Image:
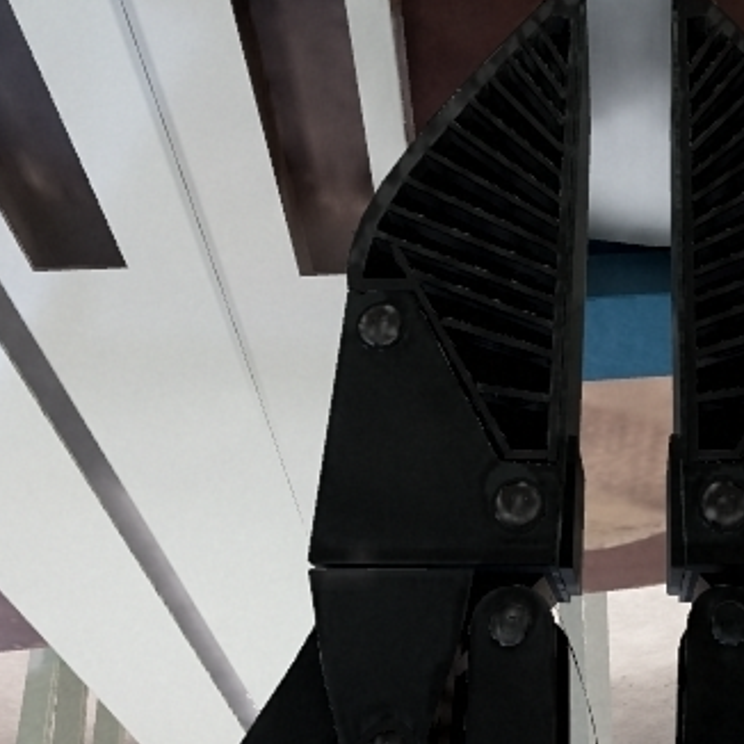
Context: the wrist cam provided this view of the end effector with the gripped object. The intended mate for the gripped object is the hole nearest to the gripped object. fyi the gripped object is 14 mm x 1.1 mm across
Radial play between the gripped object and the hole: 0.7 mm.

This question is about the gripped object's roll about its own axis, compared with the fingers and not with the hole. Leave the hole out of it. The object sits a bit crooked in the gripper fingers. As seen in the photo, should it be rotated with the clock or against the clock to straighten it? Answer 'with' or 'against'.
against
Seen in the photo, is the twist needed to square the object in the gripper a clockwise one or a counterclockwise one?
It's a counterclockwise twist.
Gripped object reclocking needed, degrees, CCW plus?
+6°
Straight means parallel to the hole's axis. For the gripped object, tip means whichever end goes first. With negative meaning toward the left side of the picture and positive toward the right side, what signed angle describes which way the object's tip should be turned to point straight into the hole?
-4°
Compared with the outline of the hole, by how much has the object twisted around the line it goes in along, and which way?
Clockwise, 13°.
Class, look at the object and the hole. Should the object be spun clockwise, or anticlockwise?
anticlockwise
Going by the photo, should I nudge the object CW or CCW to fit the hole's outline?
Nudge it 13° CCW.
